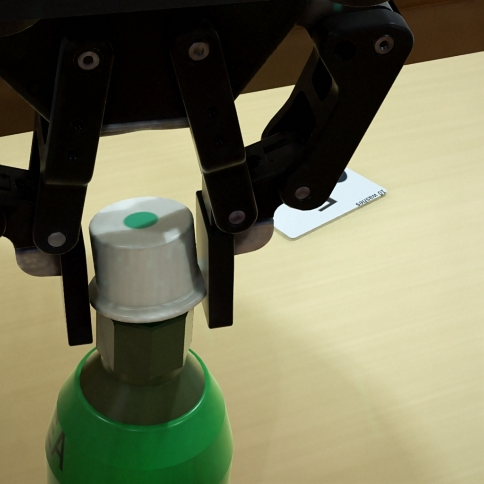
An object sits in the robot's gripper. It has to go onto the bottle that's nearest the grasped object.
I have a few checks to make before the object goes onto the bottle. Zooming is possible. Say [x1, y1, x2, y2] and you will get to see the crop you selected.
[20, 190, 240, 410]
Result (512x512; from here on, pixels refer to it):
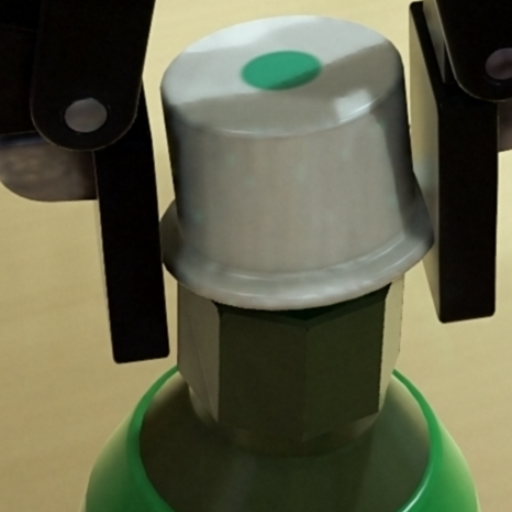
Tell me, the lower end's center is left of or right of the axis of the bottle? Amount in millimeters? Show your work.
Lower end at (300, 233), bottle at (293, 249)
Gap along the axis ≈ 4.6 mm
Pushed straight on, it lands at (299, 260)
Its miss has a component of 5.9 px right
Scale that way ≈ 7.85 px/mm
Offset = 5.9 / 7.85 = 0.8 mm
Final answer: 0.8 mm right
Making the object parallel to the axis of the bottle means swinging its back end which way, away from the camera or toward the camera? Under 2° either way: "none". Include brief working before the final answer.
If it were straight, the object would be seen about 49° from end-on
It's seen about 59° from end-on
Its back end leans 59 - 49 = 10° away from the camera, so its lower end points toward the camera
Final answer: toward
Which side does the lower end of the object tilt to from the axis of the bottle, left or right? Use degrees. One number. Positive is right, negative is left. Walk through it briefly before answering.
Lower end at (300, 233)
20 mm back along its center line: (283, 94)
If it were straight, that would be at (304, 108)
The difference has a component of 22.2 px left
At about 8.2 px/mm, that's 22.2 / 8.2 = 2.7 mm
Its back end leans asin(2.7 / 20) = 8° that way, so its lower end points right
Final answer: 8
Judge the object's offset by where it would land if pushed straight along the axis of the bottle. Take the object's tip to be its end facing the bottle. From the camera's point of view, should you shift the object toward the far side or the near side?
The far side
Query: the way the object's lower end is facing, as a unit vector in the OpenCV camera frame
[0.07, 0.87, 0.49]
